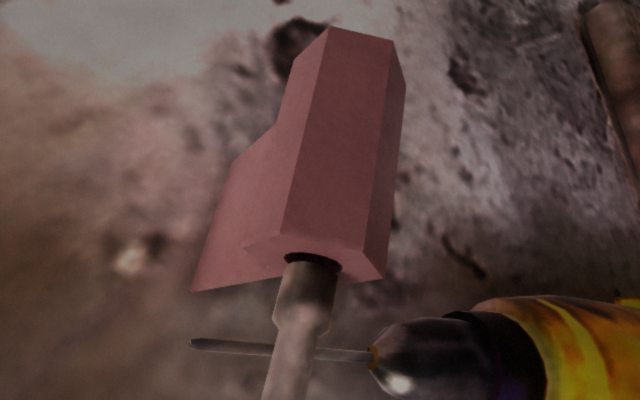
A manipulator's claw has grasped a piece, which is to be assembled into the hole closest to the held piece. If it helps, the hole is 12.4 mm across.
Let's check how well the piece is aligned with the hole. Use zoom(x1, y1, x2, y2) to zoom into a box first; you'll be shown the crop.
zoom(240, 200, 440, 400)
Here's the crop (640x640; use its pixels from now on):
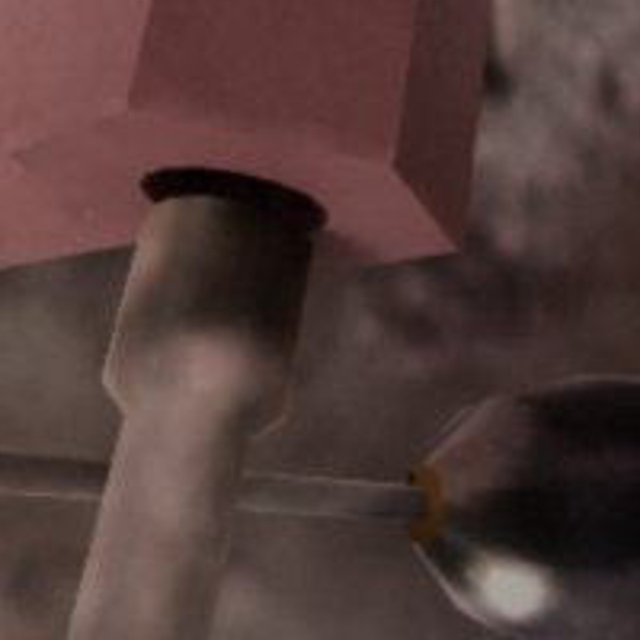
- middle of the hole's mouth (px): (234, 202)
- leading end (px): (229, 238)
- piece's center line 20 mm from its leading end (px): (161, 541)
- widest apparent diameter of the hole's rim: 194 px
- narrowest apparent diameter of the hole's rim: 58 px
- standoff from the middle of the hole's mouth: 1.1 mm
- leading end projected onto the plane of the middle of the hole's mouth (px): (232, 222)
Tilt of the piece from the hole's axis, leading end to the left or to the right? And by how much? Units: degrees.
right, 1°
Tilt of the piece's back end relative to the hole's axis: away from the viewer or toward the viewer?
toward
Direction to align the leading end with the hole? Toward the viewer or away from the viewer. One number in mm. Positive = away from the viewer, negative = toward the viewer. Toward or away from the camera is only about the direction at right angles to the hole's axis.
-4.6
